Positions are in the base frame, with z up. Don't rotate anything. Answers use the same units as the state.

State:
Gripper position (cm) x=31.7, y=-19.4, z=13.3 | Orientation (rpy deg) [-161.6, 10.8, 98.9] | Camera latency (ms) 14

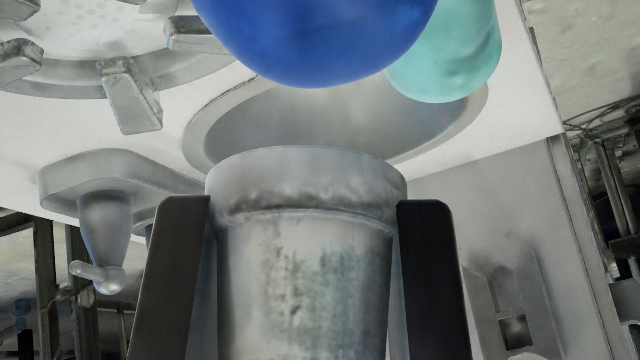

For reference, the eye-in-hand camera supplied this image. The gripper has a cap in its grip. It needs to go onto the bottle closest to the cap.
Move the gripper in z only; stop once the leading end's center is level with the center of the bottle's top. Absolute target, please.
x=31.7, y=-19.4, z=11.5
